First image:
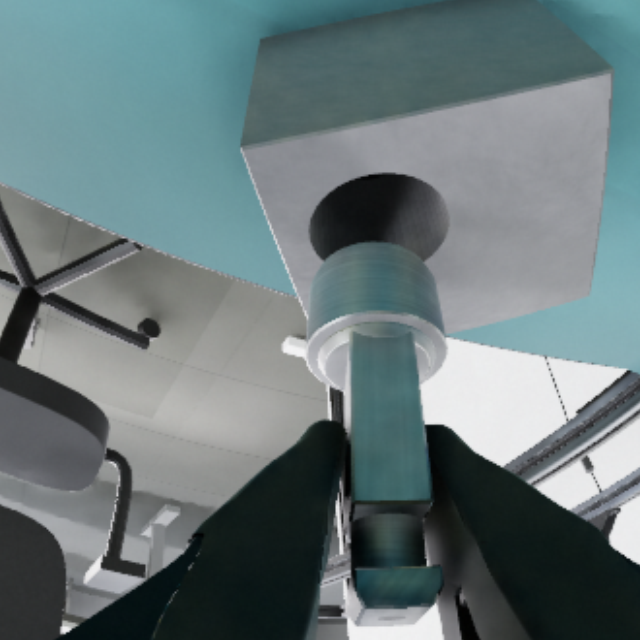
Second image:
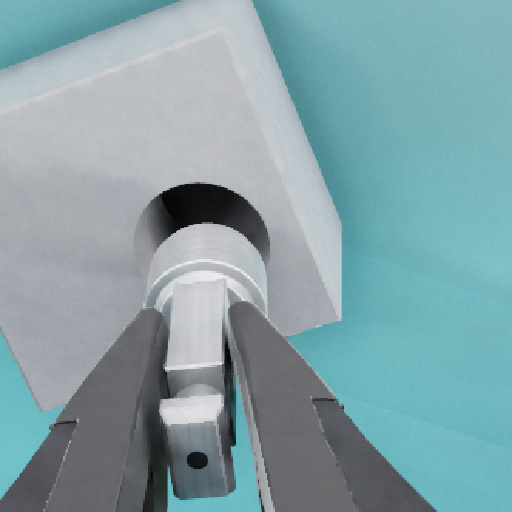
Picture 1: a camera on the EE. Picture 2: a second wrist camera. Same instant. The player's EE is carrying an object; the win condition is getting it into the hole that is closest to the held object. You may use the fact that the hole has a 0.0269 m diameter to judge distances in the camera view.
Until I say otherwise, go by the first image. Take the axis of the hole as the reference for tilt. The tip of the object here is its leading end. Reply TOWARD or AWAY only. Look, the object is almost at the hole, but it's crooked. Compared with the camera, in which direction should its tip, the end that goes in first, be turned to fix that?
TOWARD

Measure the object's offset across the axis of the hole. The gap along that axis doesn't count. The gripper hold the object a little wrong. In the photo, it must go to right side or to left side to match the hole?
Right side

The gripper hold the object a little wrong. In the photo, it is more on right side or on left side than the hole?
Left side

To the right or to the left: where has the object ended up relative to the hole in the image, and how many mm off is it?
To the left, 2.9 mm

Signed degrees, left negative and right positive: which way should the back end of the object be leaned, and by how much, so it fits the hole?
+4°
